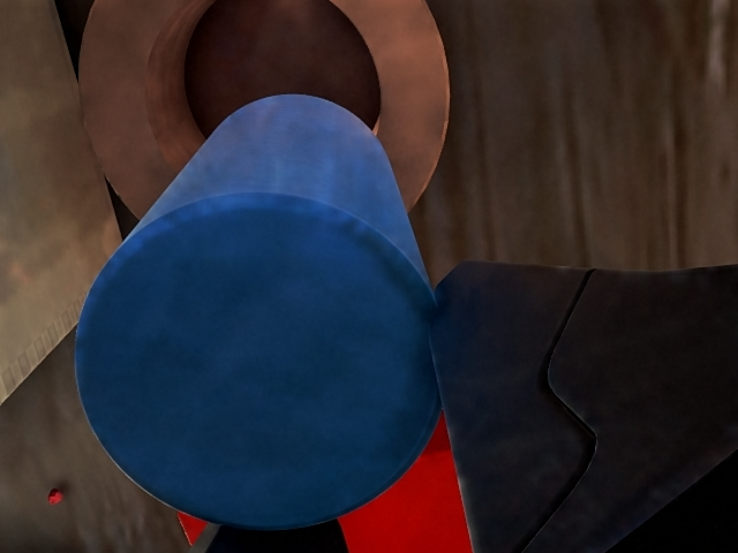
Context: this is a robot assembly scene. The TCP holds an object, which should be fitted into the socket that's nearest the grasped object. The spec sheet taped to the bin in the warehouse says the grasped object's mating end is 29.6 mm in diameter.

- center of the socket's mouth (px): (262, 102)
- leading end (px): (295, 194)
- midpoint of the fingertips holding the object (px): (379, 423)
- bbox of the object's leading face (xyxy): [194, 93, 394, 287]
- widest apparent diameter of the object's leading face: 201 px
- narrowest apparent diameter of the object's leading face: 193 px
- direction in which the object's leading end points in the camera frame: [-0.04, -0.33, 0.94]
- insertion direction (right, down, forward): [0.04, -0.35, 0.94]
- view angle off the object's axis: 14°
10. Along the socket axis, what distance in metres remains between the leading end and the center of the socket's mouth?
Unclear from nearly end-on: roughly 0.0010 to 0.0150 m. A look from the side would help.
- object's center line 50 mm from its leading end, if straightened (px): (226, 333)
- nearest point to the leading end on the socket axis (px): (258, 105)
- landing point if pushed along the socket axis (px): (298, 188)
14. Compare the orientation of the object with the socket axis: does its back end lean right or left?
right
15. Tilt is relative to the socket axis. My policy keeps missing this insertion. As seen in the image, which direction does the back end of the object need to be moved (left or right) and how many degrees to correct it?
Left, 5 degrees
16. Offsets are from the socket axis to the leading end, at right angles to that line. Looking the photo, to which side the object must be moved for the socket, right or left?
Left
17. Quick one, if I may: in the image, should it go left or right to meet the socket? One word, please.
left
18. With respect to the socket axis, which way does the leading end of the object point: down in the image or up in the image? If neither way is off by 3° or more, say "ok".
ok
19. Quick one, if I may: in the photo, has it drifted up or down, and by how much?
Down, 13.0 mm
